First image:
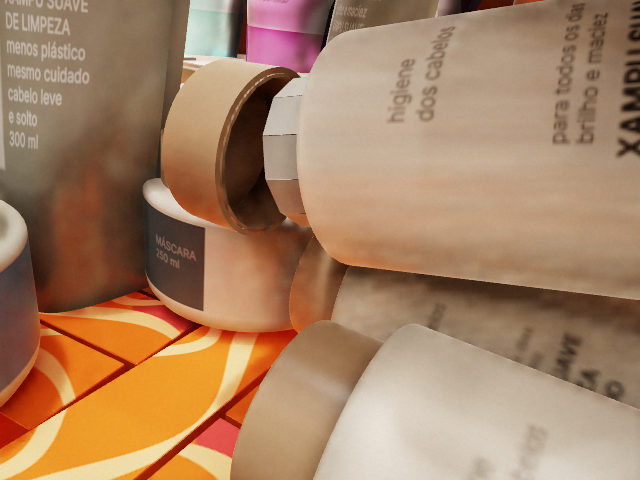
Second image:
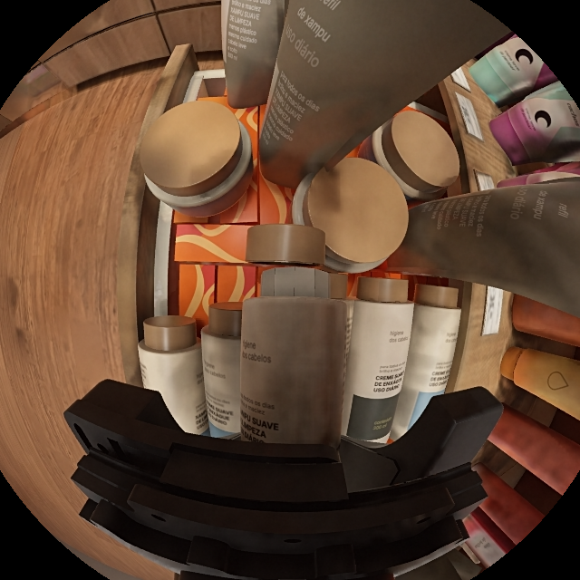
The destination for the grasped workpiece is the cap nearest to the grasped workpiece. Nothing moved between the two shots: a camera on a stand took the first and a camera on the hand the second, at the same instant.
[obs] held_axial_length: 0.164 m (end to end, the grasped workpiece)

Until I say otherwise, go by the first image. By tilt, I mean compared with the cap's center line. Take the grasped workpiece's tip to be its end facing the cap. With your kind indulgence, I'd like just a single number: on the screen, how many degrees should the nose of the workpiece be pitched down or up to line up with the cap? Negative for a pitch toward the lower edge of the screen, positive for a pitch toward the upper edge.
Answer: +12°
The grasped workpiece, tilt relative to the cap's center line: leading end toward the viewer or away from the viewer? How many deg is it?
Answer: 4 degrees away
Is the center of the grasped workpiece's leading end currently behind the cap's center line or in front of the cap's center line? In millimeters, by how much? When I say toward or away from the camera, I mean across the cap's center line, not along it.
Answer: 5.7 mm behind
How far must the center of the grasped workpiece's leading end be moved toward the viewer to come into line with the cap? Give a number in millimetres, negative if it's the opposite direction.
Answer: 5.7
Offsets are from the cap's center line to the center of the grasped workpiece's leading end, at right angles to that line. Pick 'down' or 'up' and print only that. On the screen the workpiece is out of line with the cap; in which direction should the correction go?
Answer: down
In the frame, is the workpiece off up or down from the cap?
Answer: up
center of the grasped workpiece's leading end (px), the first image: [307, 153]
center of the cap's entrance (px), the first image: [274, 155]
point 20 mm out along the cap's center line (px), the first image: [339, 172]
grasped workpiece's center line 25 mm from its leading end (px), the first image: [391, 152]
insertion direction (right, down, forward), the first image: [-0.85, -0.29, 0.44]
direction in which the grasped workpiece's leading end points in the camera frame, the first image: [-0.85, -0.08, 0.52]
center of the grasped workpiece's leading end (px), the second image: [295, 275]
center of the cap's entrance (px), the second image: [284, 264]
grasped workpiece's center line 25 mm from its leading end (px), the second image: [294, 319]
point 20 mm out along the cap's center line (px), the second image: [283, 298]
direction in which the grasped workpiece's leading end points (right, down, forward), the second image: [0.03, -0.99, 0.16]
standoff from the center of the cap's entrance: 6.3 mm
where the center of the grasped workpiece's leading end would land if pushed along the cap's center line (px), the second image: [296, 264]
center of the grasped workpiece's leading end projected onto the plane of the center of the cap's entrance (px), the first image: [288, 148]
